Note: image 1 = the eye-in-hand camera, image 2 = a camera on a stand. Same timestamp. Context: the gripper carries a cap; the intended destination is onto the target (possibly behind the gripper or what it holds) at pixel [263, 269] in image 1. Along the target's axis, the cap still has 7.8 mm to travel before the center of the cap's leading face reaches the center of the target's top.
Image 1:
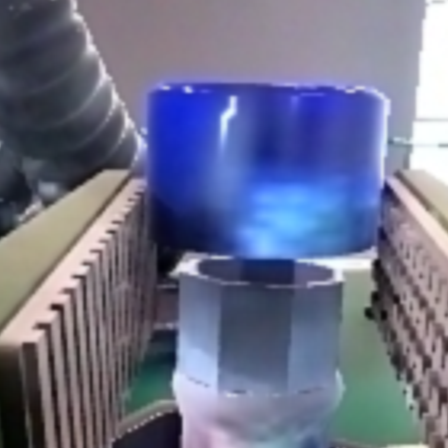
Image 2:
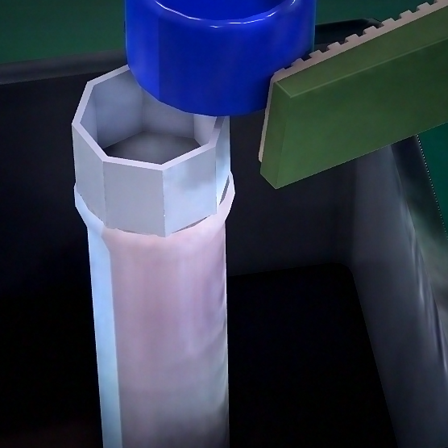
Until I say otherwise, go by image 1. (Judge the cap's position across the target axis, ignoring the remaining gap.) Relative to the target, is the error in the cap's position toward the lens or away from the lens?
Toward the lens
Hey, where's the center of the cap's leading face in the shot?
[261, 237]
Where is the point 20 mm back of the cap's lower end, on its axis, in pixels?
[266, 98]
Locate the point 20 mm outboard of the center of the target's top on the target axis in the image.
[269, 150]
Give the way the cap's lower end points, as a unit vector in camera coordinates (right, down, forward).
[-0.03, 0.97, 0.26]
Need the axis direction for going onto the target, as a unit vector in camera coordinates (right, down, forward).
[-0.04, 0.97, 0.24]
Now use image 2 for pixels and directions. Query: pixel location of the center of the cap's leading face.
[219, 49]
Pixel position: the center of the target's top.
[150, 113]
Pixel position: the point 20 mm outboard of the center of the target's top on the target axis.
[146, 33]
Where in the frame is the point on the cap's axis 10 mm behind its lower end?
[220, 9]
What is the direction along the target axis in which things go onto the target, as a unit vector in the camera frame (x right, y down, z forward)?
[0.01, 0.67, 0.74]
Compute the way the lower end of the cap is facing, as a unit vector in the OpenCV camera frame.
[-0.01, 0.67, 0.74]
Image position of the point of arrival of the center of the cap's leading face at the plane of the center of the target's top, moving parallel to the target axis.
[220, 80]
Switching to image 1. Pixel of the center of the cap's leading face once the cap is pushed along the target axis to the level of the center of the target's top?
[259, 288]
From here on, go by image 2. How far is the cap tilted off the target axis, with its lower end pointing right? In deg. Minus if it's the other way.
-1
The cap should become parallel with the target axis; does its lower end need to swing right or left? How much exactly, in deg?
Right, 1°
